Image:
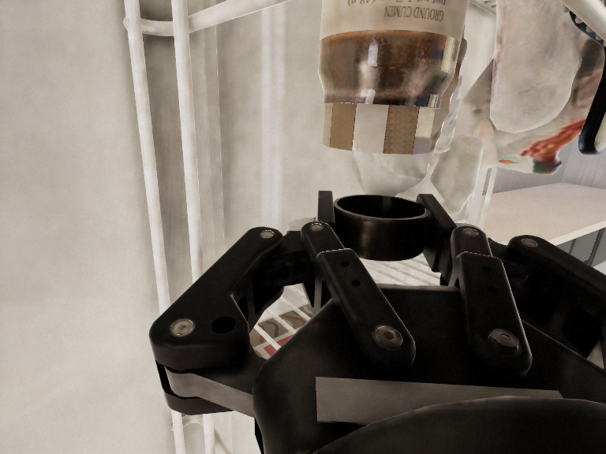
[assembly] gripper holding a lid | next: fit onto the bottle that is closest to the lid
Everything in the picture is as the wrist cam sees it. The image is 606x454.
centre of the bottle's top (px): (374, 147)
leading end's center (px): (380, 205)
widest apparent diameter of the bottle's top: 104 px
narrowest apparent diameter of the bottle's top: 9 px
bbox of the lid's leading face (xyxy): [332, 194, 430, 220]
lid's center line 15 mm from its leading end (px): (376, 235)
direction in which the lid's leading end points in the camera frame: [0.03, -0.94, -0.33]
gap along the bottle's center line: 27.6 mm
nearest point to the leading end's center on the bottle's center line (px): (366, 218)
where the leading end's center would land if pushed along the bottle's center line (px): (388, 144)
